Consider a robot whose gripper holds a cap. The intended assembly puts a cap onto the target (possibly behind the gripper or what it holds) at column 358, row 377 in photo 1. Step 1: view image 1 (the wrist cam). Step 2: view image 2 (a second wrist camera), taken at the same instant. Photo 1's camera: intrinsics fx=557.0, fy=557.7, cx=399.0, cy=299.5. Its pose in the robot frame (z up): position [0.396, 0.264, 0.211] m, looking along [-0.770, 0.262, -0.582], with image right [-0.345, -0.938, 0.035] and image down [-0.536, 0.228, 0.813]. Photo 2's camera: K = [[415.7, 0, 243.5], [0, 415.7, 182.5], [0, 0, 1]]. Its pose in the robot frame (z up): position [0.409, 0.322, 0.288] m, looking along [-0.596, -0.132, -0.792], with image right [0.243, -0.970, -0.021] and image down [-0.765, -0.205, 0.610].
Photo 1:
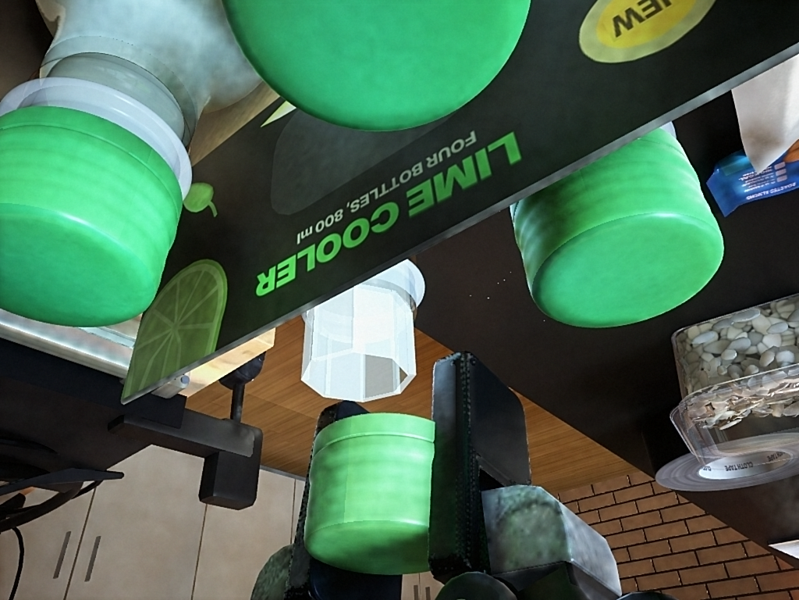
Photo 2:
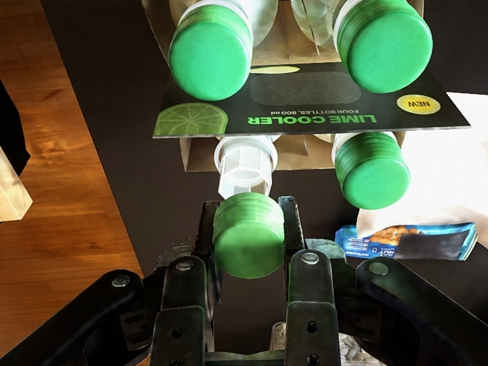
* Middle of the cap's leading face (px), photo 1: (388, 449)
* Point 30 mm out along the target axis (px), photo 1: (356, 555)
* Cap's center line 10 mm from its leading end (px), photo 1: (385, 506)
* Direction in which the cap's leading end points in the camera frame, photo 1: [0.02, -0.75, 0.66]
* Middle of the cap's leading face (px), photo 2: (249, 221)
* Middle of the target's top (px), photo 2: (244, 187)
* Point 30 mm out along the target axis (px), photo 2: (242, 244)
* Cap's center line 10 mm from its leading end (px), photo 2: (249, 238)
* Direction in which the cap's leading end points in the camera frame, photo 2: [0.02, -0.52, 0.86]
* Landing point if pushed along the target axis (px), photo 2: (249, 200)
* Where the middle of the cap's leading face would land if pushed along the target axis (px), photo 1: (386, 386)
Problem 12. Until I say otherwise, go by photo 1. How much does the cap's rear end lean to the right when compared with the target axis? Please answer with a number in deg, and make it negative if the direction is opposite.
-3.6
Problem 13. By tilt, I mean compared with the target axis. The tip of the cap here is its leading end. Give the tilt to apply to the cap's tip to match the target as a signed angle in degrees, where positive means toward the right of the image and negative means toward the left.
-3.6°
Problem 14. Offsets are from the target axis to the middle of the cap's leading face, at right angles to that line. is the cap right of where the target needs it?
yes
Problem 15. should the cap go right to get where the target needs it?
no
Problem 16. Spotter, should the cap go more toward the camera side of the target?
Yes
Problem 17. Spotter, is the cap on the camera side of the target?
No
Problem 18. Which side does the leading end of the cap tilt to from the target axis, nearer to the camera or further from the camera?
Further
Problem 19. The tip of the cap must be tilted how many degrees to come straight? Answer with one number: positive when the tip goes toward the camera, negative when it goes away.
+5.4°
